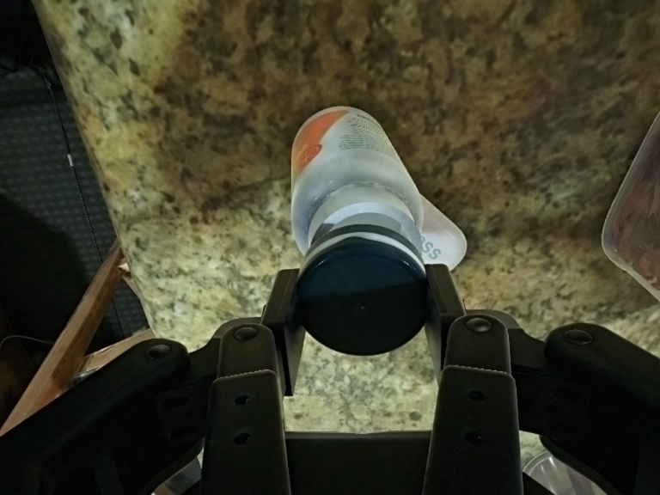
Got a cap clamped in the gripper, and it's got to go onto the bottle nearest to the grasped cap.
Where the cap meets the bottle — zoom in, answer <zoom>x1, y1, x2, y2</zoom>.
<zoom>270, 150, 470, 350</zoom>
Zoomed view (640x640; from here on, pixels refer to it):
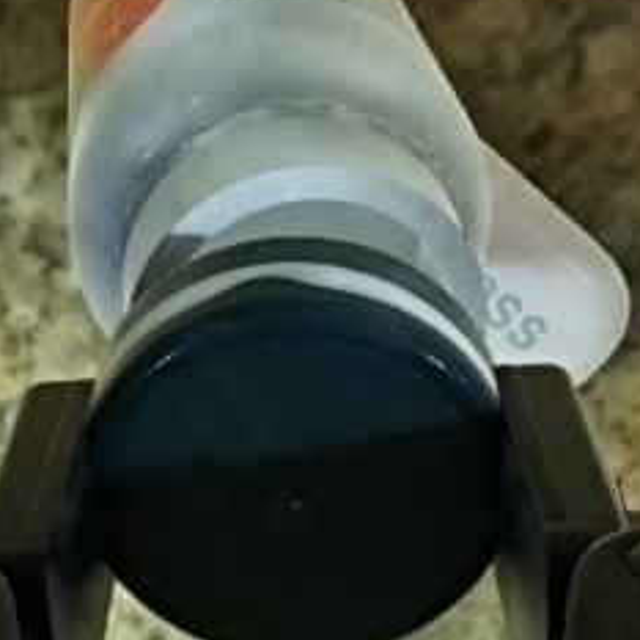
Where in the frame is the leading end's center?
(295, 415)
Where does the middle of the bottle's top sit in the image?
(308, 333)
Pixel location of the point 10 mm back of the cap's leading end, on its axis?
(295, 474)
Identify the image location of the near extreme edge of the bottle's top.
(273, 170)
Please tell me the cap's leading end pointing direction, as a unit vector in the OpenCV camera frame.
[0.06, -0.50, 0.87]
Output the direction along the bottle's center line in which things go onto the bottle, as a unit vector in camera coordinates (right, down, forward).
[-0.06, -0.50, 0.86]
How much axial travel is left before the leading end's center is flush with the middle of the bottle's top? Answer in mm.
10.8 mm
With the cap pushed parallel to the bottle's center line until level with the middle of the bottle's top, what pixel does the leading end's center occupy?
(283, 357)
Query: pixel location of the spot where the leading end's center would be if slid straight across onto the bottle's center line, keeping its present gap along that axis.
(321, 390)
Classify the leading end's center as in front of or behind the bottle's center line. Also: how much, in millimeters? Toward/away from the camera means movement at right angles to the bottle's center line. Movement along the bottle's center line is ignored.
2.3 mm behind
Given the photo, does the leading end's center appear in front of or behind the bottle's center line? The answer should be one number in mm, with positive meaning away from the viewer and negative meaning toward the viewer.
2.3
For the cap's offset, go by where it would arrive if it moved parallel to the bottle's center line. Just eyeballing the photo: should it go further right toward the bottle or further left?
It should go further right.
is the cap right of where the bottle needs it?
no
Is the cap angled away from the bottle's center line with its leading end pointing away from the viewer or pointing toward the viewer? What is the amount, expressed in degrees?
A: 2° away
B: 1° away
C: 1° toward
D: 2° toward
A
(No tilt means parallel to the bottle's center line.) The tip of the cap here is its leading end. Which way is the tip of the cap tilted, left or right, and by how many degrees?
Right, 6 degrees
